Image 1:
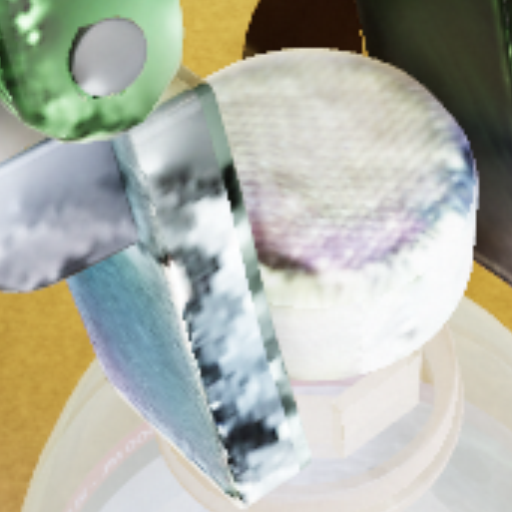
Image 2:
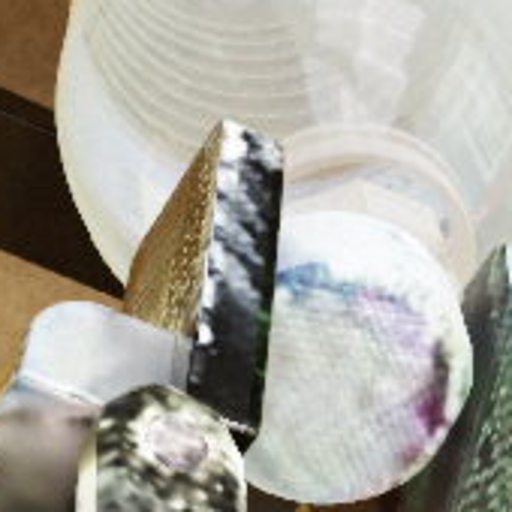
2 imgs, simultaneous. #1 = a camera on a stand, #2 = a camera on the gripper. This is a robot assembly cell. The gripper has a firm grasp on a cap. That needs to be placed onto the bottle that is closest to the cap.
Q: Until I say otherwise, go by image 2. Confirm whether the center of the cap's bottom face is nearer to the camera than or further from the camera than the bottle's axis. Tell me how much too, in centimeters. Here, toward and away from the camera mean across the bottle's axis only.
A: further, 0.02 cm
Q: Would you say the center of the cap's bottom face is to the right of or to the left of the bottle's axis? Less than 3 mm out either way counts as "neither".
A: left
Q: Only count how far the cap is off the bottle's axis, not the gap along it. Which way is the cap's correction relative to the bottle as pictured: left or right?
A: Right
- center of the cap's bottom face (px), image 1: (311, 245)
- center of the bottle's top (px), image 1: (303, 305)
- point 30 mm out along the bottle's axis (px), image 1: (290, 60)
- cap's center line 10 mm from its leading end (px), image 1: (311, 170)
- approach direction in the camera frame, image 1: [-0.01, 0.56, 0.83]
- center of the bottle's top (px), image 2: (362, 309)
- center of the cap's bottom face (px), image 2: (324, 334)
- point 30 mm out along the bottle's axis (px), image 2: (408, 482)
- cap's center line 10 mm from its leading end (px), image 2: (335, 385)
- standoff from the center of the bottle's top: 0.28 cm
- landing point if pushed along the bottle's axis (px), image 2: (321, 320)
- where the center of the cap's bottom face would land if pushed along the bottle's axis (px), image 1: (312, 264)
